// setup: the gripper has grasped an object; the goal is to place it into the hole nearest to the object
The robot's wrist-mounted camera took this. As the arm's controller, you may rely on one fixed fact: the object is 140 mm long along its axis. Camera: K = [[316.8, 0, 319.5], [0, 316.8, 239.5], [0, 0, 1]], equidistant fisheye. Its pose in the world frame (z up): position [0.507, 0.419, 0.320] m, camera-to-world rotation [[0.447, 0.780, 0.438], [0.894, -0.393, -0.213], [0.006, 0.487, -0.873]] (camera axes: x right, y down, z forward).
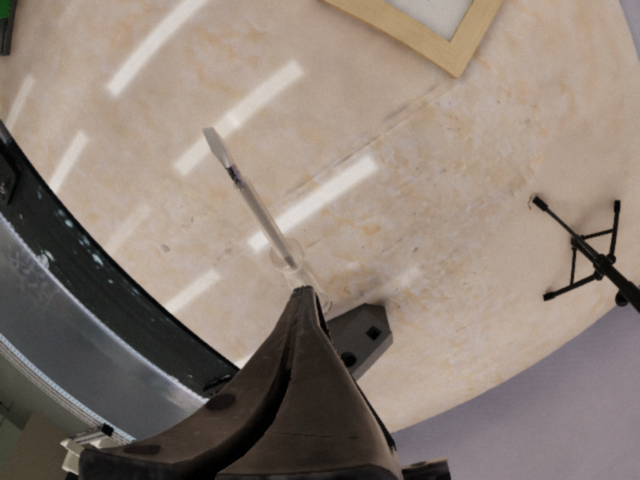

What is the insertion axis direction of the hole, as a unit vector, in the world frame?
[0.88, -0.18, -0.43]
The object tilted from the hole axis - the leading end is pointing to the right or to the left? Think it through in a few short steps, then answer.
Leading end at (320, 306)
50 mm back along its center line: (300, 275)
If it were straight, that would be at (295, 267)
The difference has a component of 4.5 px to the right
At about 2.07 px/mm, that's 4.5 / 2.07 = 2.2 mm
Its rear end leans asin(2.2 / 50) = 3° that way, so its leading end points to the left
=> left
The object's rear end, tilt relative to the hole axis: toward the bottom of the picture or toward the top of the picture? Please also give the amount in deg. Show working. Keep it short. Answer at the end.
Leading end at (320, 306)
50 mm back along its center line: (300, 275)
If it were straight, that would be at (295, 267)
The difference has a component of 8.6 px toward the bottom of the picture
At about 1.89 px/mm, that's 8.6 / 1.89 = 4.6 mm
Its rear end leans asin(4.6 / 50) = 5° that way, so its leading end points toward the top of the picture
=> down, 5°
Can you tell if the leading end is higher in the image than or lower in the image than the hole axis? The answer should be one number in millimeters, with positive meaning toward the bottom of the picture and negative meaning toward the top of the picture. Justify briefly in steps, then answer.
Leading end at (320, 306), hole at (348, 359)
Gap along the axis ≈ 122.1 mm
Pushed straight in, it lands at (350, 352)
Its miss has a component of 6.3 px toward the top of the picture
Scale that way ≈ 1.01 px/mm
Offset = 6.3 / 1.01 = 6.2 mm
=> -6.2
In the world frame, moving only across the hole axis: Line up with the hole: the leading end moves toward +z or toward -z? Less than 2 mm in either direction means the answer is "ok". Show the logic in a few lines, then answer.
Move to the right ≈ -3.0 mm, along [0.25, 0.96, 0.11]
Move toward the bottom of the picture ≈ 6.3 mm, along [0.40, -0.20, 0.89]
z: -3.0 × 0.11 + 6.3 × 0.89 = 5.3 mm
=> +z
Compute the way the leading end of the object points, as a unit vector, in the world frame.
[0.83, -0.20, -0.52]
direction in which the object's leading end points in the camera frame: [0.19, 0.47, 0.86]
